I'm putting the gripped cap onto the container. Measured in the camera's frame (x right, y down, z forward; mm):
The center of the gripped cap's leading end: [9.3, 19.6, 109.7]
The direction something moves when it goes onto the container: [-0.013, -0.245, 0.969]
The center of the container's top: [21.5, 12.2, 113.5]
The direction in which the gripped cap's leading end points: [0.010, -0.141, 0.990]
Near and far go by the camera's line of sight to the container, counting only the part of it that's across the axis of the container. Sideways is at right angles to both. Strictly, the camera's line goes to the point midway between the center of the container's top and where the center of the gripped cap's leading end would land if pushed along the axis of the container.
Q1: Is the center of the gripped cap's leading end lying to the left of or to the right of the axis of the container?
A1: Left
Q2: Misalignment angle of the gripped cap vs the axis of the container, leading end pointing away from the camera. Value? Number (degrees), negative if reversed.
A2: +6
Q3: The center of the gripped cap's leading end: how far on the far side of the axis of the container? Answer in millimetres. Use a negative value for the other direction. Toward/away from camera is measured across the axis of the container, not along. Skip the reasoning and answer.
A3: +1
